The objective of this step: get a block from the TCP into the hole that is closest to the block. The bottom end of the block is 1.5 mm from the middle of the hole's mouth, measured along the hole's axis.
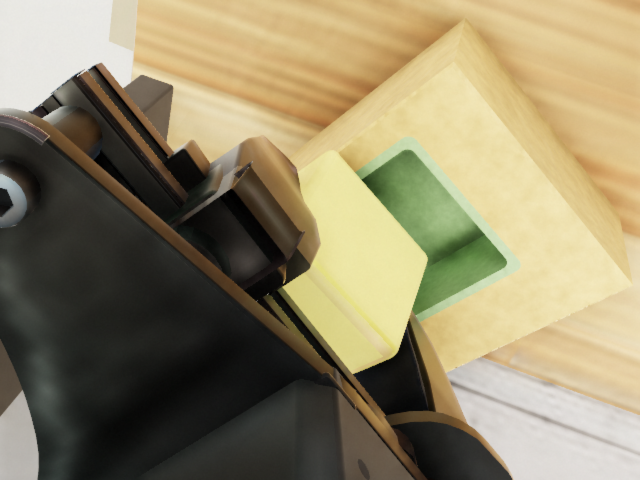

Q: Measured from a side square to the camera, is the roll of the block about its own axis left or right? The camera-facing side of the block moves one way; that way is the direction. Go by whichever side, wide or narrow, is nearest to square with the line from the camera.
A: right
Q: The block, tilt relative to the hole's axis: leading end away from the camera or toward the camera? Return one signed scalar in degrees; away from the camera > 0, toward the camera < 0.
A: -4
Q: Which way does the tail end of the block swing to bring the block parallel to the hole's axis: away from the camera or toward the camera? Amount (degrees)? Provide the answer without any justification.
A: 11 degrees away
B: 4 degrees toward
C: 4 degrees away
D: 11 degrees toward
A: B
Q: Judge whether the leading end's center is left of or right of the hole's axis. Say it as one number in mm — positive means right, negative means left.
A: -13.8
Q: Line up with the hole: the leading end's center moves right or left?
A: right
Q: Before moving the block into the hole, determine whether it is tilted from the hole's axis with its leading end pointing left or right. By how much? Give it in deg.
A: right, 3 degrees
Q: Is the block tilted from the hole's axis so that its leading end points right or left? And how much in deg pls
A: right, 3 degrees
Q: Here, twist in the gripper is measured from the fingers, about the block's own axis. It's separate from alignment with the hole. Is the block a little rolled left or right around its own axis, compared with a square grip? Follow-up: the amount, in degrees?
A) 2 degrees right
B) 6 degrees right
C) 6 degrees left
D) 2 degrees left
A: C
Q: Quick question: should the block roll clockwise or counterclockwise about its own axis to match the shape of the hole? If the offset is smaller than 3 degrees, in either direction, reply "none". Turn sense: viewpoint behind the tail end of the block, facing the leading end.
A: none
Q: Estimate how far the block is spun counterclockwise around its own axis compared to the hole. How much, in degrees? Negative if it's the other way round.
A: -1
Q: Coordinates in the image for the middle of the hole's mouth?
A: [399, 244]
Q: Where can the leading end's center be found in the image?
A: [333, 232]
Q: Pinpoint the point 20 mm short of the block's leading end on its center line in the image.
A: [301, 292]
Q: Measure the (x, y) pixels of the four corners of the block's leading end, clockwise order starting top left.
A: [240, 211], [334, 143], [432, 255], [331, 308]
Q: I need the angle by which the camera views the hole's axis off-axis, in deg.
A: 34 degrees
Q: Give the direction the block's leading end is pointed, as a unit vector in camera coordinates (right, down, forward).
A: [0.31, -0.56, 0.77]
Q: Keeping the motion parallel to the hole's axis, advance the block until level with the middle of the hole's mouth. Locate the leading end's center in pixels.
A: [334, 229]
